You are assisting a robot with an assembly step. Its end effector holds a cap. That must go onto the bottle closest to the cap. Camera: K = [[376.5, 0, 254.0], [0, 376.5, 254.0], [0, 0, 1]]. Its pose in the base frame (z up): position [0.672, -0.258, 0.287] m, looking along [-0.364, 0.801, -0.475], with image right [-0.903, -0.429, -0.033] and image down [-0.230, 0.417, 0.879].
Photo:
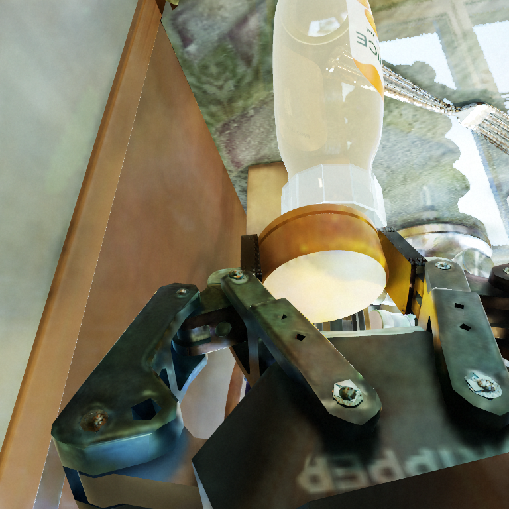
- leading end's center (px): (315, 247)
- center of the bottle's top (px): (331, 232)
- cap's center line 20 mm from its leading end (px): (322, 283)
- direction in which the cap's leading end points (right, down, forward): [-0.04, -0.74, 0.67]
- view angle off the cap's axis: 48 degrees
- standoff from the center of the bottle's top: 1.0 cm
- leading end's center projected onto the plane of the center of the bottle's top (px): (314, 229)
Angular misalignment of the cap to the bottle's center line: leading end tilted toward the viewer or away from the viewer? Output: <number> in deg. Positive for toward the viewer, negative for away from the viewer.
-13
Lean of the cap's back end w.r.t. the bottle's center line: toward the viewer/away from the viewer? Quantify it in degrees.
toward, 13 degrees
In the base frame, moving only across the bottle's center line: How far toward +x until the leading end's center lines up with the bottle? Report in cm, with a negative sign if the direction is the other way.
-0.9
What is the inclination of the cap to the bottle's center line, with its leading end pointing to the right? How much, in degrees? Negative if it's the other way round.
-7
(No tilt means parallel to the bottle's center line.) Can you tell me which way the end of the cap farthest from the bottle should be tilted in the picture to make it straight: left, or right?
Left
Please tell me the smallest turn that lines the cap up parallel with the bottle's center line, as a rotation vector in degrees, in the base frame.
[-14, -2, 0]
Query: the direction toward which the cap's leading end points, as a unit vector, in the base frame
[-0.04, 0.25, -0.97]
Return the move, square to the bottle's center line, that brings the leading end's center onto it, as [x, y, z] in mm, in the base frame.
[-8.5, -1.7, 0.0]
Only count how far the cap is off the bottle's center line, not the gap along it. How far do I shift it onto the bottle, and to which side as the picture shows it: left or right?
8 mm to the right
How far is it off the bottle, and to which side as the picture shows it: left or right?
8 mm to the left
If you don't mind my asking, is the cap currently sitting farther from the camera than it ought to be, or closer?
closer
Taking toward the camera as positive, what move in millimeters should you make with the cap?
-4 mm
